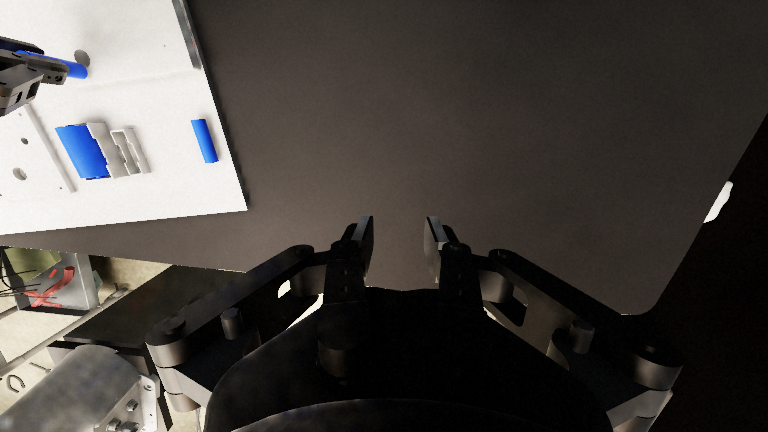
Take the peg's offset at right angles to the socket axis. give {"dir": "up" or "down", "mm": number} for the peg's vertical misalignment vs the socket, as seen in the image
{"dir": "down", "mm": 13.3}
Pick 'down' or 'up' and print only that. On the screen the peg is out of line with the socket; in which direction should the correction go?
up
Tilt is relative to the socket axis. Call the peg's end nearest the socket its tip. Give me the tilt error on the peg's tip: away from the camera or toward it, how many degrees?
Away from the camera, 6°
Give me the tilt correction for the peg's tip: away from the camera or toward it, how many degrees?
Toward the camera, 6°
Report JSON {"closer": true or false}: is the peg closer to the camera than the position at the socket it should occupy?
{"closer": false}
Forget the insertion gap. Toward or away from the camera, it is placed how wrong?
Too far away from the camera
